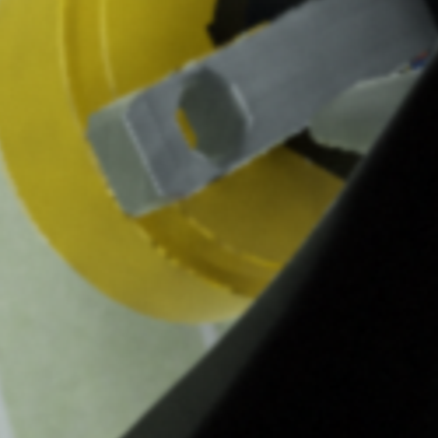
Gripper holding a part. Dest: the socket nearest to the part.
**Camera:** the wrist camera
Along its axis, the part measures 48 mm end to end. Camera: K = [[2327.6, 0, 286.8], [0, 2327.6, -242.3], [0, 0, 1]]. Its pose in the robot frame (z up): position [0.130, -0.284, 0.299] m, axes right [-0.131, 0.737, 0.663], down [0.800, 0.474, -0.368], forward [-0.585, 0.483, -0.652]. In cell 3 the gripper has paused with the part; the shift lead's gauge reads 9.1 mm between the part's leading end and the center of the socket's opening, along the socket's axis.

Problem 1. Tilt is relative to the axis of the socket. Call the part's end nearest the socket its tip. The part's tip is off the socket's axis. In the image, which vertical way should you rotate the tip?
Down

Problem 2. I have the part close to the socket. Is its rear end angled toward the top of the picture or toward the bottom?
Bottom

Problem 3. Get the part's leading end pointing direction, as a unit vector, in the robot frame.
[-0.08, -0.07, -0.99]

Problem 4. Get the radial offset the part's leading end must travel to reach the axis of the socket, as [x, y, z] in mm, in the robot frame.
[-2.3, -3.3, 0.0]

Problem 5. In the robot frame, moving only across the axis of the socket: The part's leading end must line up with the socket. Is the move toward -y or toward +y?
-y

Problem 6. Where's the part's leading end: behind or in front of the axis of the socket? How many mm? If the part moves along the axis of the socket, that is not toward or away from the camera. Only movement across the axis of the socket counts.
1 mm behind

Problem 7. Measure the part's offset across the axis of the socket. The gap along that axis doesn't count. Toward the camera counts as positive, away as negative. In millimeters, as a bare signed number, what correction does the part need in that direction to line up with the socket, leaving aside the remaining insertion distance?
1

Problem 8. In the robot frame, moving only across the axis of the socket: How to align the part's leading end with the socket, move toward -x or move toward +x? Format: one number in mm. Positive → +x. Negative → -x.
-2
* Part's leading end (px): (316, 128)
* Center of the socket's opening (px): (213, 117)
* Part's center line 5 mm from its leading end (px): (361, 118)
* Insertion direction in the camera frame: [-0.66, 0.37, 0.65]
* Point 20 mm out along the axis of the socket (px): (384, 46)
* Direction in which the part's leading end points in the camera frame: [-0.70, 0.27, 0.67]
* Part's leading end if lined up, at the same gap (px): (288, 86)
